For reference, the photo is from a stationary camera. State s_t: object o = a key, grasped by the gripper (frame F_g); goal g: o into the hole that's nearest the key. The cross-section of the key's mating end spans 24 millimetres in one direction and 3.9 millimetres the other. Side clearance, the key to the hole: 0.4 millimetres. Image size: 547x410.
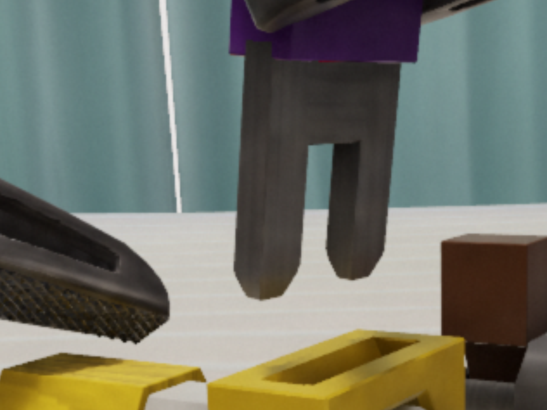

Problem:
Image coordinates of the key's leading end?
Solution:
[311, 286]
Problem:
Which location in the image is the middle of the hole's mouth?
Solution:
[345, 359]
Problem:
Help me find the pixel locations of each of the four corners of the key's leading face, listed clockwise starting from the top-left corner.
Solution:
[239, 298], [356, 272], [375, 276], [259, 302]
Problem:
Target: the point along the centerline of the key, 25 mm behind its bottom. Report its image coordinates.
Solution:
[327, 55]
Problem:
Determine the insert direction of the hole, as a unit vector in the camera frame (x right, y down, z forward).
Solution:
[0.04, 0.96, 0.26]
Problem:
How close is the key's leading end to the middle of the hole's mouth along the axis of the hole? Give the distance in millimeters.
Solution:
7.9 mm
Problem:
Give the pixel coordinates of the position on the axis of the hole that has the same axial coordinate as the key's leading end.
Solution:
[343, 289]
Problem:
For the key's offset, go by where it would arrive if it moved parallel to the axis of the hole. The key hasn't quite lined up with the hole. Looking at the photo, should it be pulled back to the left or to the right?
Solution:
It should be pulled back to the right.
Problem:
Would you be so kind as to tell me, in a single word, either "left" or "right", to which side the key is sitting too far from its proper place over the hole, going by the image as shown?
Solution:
left
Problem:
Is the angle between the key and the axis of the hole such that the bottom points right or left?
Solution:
left
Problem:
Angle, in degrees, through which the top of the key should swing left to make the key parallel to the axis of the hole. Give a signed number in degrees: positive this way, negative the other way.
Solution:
6
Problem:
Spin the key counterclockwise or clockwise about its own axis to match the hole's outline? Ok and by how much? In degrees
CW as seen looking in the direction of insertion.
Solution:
counterclockwise, 4°
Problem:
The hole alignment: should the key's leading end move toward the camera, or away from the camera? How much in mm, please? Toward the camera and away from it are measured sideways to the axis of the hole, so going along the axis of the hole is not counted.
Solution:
toward, 2.3 mm
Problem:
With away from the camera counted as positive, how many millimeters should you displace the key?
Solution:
-2.3 mm
